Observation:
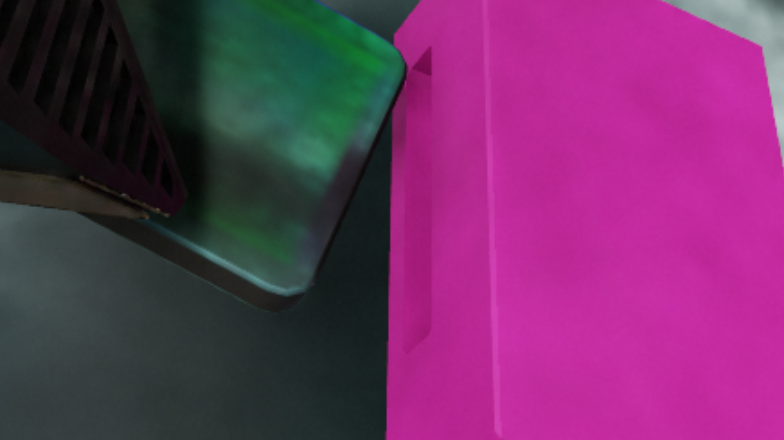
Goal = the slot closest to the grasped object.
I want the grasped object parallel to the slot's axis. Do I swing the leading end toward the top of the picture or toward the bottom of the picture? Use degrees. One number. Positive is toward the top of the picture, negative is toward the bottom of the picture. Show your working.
Leading end at (356, 184)
20 mm back along its center line: (227, 112)
If it were straight, that would be at (222, 135)
The difference has a component of 22.7 px toward the top of the picture
At about 7.55 px/mm, that's 22.7 / 7.55 = 3.0 mm
Its back end leans asin(3.0 / 20) = 9° that way, so its leading end points toward the bottom of the picture
Answer: 9
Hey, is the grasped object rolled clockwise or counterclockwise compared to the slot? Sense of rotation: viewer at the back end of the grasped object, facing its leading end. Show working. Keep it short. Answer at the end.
Across its leading end, its midline runs from (300, 309) to (405, 75)
Matched to the slot, that would run from (303, 304) to (402, 80)
So it's rolled about 3° clockwise
Answer: clockwise
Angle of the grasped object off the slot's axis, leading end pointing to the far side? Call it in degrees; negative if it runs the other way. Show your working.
If it were straight, the grasped object would be seen about 70° from end-on
It's seen about 85° from end-on
Its back end leans 85 - 70 = 15° to the far side, so its leading end points to the near side
Answer: -15
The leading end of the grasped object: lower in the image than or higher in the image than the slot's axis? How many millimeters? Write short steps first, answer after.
Leading end at (356, 184), slot at (418, 191)
Gap along the axis ≈ 9.1 mm
Pushed straight in, it lands at (414, 205)
Its miss has a component of 14.0 px toward the bottom of the picture
Scale that way ≈ 7.25 px/mm
Offset = 14.0 / 7.25 = 1.9 mm
Answer: 1.9 mm lower
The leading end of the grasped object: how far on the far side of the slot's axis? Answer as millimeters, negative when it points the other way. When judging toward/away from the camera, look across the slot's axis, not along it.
-0.6
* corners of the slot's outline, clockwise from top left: (431, 43), (431, 331), (402, 359), (406, 74)
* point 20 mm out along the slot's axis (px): (288, 144)
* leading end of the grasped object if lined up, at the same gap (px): (360, 170)
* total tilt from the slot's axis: 17°
